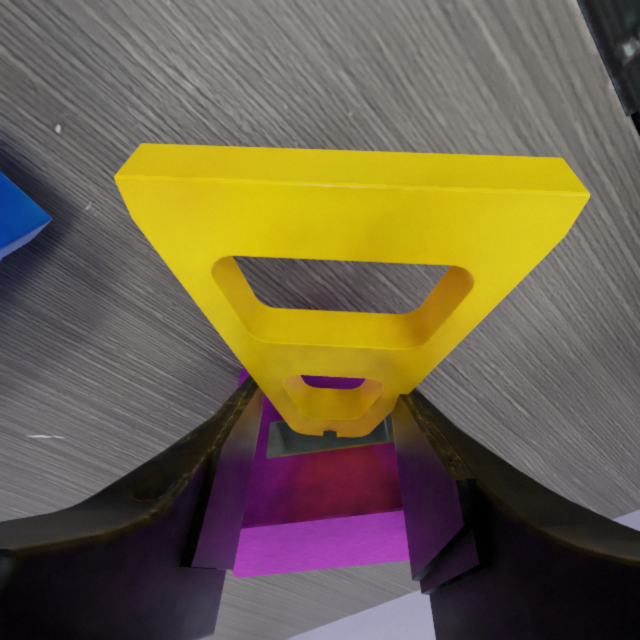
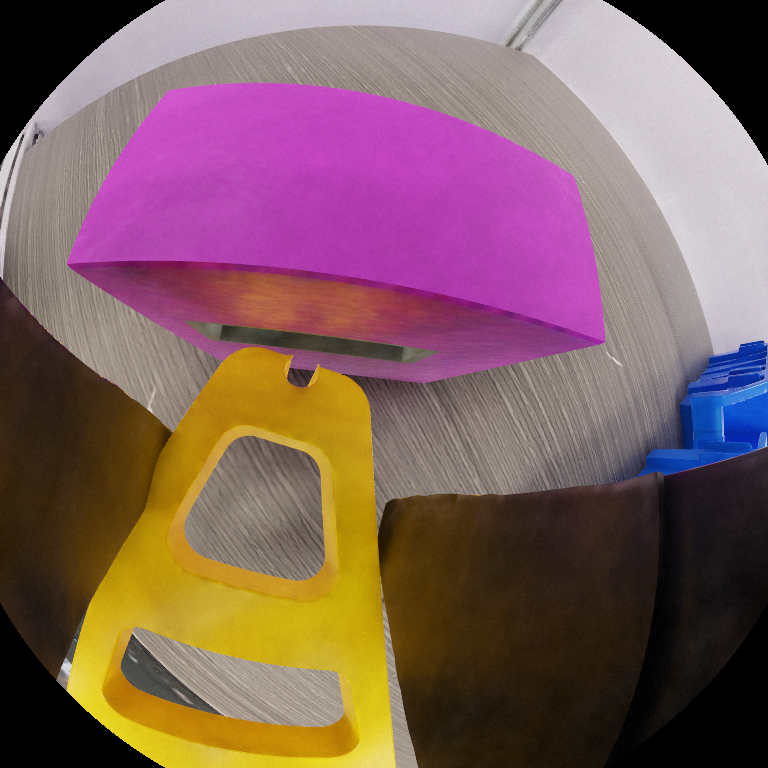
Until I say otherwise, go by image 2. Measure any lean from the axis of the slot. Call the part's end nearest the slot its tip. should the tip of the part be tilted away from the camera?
no

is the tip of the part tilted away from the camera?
yes

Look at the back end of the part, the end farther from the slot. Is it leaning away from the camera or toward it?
Toward it

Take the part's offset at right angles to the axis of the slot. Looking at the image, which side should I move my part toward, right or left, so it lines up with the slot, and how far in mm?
Right, 1.5 mm

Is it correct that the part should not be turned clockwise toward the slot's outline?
Yes

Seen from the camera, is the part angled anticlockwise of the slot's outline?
No

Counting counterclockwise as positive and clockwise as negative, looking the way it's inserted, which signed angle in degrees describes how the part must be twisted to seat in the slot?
6°

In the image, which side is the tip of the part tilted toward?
Right
